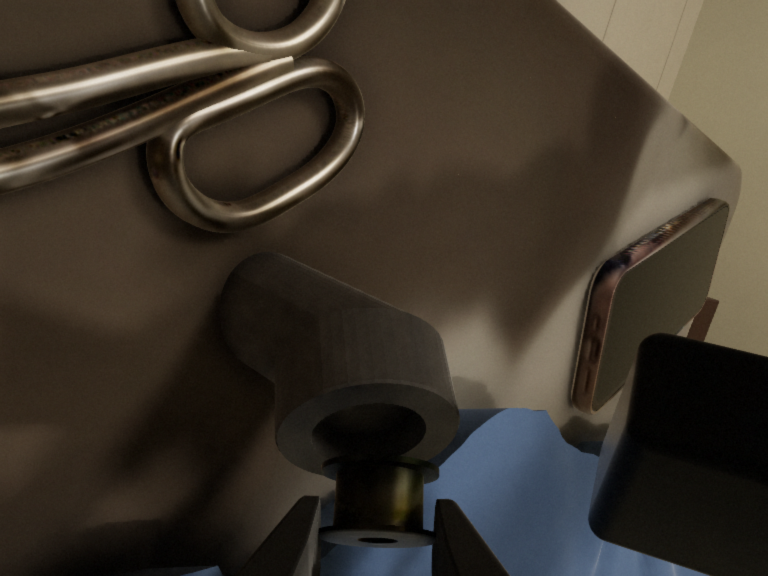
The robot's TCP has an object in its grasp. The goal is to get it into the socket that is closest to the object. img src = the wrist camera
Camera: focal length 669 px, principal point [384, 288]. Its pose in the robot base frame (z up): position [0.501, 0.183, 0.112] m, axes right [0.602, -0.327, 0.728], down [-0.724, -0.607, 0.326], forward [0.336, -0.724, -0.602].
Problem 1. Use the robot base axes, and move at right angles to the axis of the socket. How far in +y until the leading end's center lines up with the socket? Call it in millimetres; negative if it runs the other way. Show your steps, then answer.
Move right ≈ -1.4 mm, along [0.69, -0.29, 0.66]
Move away from the camera ≈ 7.5 mm, along [-0.21, -0.96, -0.20]
y: -1.4 × -0.29 + 7.5 × -0.96 = -6.8 mm
Final answer: -6.8

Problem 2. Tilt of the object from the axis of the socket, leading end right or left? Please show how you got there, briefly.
Leading end at [380, 468]
10 mm back along its center line: [377, 529]
If it were straight, that would be at [386, 525]
The difference has a component of 9.4 px left
At about 6.09 px/mm, that's 9.4 / 6.09 = 1.5 mm
Its rear end leans asin(1.5 / 10) = 9° that way, so its leading end points right
Final answer: right

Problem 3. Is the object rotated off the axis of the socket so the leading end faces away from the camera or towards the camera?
towards

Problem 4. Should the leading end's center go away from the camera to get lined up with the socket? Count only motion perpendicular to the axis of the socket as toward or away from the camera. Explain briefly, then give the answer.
Leading end at [380, 468], socket at [368, 435]
Gap along the axis ≈ 11.1 mm
Pushed straight in, it lands at [373, 413]
Its miss has a component of 20.8 px towards the camera
Scale that way ≈ 2.76 px/mm
Offset = 20.8 / 2.76 = 7.5 mm
Final answer: yes

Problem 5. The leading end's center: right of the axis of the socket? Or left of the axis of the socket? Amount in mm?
1.4 mm right

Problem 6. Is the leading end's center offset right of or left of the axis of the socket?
right

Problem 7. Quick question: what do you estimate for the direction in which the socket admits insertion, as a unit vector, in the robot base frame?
[0.69, 0.00, -0.72]

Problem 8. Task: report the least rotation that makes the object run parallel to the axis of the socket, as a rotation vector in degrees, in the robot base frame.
[-8, 13, -7]

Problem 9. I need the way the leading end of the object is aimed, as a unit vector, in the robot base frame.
[0.82, 0.18, -0.54]

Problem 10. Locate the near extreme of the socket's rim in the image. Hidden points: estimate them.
[365, 404]

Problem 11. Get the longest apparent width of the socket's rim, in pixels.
116

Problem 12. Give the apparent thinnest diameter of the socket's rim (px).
59

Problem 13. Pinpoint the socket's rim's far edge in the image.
[372, 462]

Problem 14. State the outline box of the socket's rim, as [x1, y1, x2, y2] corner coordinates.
[310, 403, 425, 463]

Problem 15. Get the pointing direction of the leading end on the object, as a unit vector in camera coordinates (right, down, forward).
[0.04, -0.88, 0.47]

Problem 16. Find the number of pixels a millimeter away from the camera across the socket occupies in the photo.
2.6

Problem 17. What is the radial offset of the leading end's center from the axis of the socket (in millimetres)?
7.7

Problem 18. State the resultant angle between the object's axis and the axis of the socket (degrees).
17
